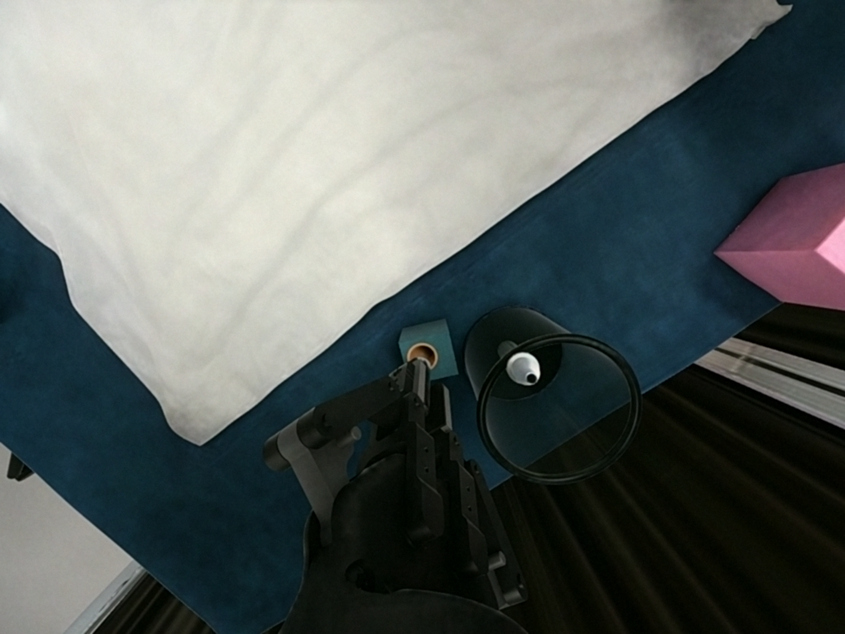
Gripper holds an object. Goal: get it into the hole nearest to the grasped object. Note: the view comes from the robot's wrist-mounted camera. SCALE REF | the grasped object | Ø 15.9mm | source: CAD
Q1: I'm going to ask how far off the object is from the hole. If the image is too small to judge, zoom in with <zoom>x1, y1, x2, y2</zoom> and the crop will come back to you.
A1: <zoom>390, 320, 490, 420</zoom>
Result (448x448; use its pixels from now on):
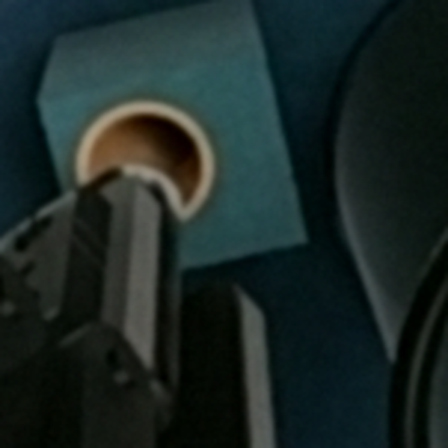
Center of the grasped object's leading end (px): (131, 207)
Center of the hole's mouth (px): (144, 167)
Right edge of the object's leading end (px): (182, 210)
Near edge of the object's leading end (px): (133, 164)
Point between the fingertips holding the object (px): (138, 304)
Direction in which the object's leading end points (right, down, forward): [0.03, -0.44, 0.90]
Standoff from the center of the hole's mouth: 0.47 cm
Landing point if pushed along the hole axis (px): (131, 196)
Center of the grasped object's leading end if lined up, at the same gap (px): (144, 178)

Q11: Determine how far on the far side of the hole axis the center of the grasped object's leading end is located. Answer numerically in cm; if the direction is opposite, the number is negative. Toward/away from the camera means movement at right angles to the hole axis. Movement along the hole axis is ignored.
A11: 0.49

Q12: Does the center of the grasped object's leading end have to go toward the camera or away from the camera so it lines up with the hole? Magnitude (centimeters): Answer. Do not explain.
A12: 0.49 cm toward

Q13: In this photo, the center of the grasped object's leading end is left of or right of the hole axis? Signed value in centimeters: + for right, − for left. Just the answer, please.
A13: -0.19
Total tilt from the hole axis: 14°
